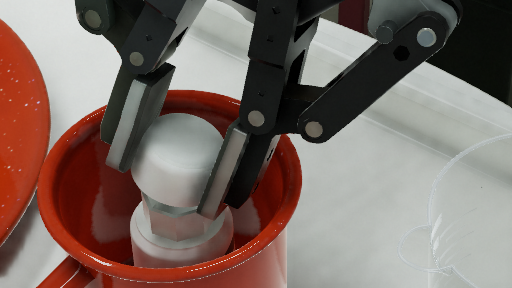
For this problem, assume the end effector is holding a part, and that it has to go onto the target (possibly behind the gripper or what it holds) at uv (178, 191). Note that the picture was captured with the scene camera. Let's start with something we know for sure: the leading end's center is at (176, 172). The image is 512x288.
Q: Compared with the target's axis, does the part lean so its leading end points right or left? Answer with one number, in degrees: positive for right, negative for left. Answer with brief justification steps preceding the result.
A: Leading end at (176, 172)
10 mm back along its center line: (182, 152)
If it were straight, that would be at (174, 152)
The difference has a component of 7.9 px right
At about 2.93 px/mm, that's 7.9 / 2.93 = 2.7 mm
Its back end leans asin(2.7 / 10) = 16° that way, so its leading end points left
=> -16
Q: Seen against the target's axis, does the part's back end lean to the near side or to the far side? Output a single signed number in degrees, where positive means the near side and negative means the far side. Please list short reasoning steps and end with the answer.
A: Leading end at (176, 172)
10 mm back along its center line: (182, 152)
If it were straight, that would be at (174, 152)
The difference has a component of 0.7 px to the near side
At about 2.03 px/mm, that's 0.7 / 2.03 = 0.3 mm
Its back end leans asin(0.3 / 10) = 2° that way, so its leading end points to the far side
=> 2
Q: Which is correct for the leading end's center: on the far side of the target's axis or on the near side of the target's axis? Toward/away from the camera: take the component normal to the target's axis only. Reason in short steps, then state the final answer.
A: Leading end at (176, 172), target at (178, 191)
Gap along the axis ≈ 10.8 mm
Pushed straight on, it lands at (178, 194)
Its miss has a component of 3.2 px to the near side
Scale that way ≈ 2.03 px/mm
Offset = 3.2 / 2.03 = 1.6 mm
=> near side
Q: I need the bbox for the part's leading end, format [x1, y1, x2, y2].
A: [130, 139, 221, 207]
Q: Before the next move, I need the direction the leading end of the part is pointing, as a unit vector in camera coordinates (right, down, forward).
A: [-0.24, 0.70, 0.68]
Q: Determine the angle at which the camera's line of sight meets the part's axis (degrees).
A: 45°
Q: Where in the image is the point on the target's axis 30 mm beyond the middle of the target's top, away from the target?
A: (172, 129)
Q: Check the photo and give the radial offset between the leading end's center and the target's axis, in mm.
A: 1.6 mm
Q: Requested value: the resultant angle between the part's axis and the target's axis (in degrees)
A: 16°
